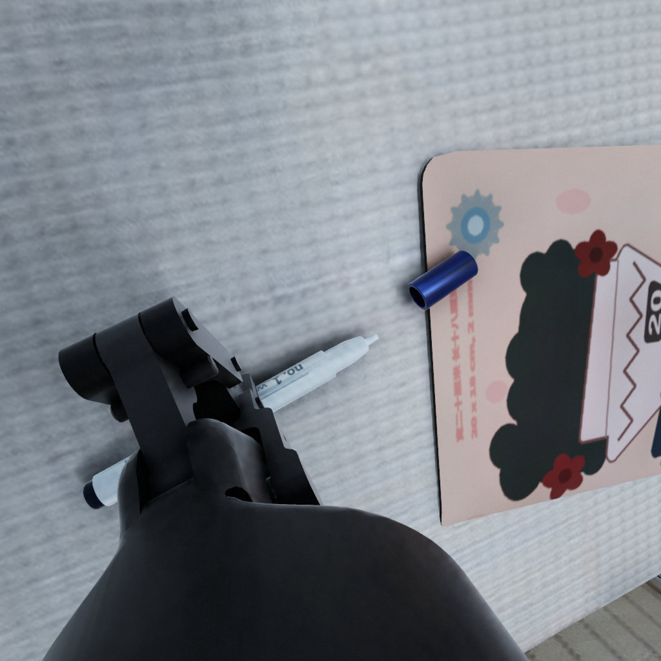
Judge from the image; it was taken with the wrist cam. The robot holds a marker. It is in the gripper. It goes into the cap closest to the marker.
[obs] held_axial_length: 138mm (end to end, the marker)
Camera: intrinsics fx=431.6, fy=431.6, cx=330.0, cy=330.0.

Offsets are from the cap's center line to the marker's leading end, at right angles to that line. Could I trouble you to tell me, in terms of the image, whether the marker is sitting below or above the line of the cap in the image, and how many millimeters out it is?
Below, 4.5 mm

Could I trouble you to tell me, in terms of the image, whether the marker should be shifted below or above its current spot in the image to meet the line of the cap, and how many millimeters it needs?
Above, 4.5 mm

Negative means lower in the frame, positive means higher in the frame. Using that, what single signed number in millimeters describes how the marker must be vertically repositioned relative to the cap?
+4.5 mm

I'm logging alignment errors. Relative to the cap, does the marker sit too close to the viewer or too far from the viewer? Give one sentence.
It sits too far from the viewer.

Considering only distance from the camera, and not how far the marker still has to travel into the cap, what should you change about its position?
Move it closer to the camera

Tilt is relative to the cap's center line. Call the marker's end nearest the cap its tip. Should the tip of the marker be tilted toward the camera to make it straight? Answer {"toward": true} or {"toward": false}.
{"toward": true}

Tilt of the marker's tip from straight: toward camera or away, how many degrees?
Away, 4.2°

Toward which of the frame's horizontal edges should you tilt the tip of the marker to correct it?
Toward the top edge

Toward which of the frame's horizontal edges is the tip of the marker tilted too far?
Toward the bottom edge
